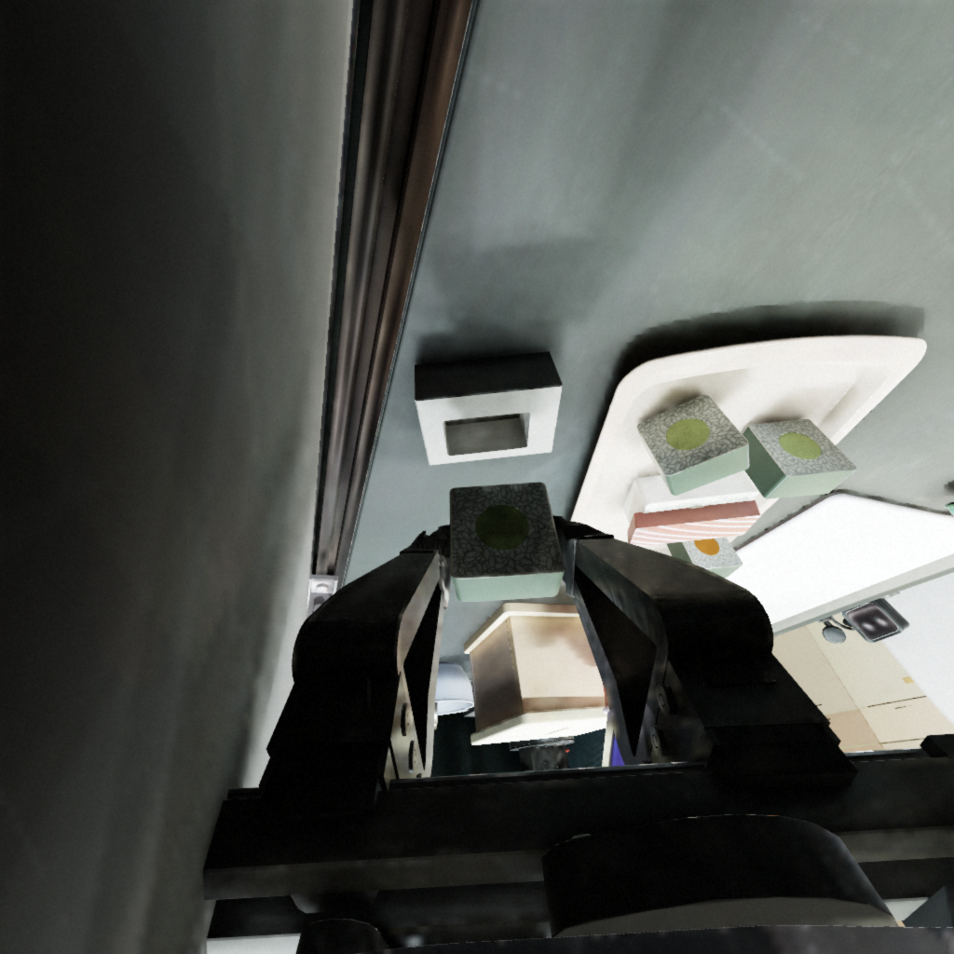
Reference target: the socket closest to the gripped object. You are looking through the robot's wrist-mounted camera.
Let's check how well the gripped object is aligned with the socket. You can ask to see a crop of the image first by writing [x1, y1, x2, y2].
[310, 350, 630, 670]
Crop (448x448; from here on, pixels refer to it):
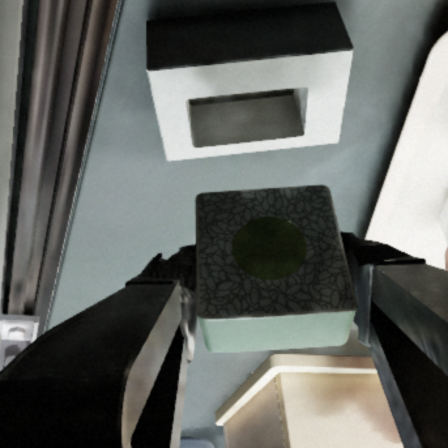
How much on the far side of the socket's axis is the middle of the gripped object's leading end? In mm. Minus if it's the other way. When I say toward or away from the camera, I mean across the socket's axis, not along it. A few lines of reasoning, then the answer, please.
Leading end at (262, 208), socket at (247, 118)
Gap along the axis ≈ 34.1 mm
Pushed straight in, it lands at (247, 124)
Its miss has a component of 5.4 px away from the camera
Scale that way ≈ 2.17 px/mm
Offset = 5.4 / 2.17 = 2.5 mm
=> 2.5
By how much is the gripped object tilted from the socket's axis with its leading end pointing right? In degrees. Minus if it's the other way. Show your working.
Leading end at (262, 208)
30 mm back along its center line: (271, 306)
If it were straight, that would be at (278, 304)
The difference has a component of 7.4 px left
At about 3.97 px/mm, that's 7.4 / 3.97 = 1.9 mm
Its back end leans asin(1.9 / 30) = 4° that way, so its leading end points right
=> 4
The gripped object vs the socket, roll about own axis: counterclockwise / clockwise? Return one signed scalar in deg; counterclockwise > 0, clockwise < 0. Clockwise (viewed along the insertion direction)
1
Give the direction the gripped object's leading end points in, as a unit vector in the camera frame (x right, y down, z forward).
[-0.04, -0.79, 0.62]
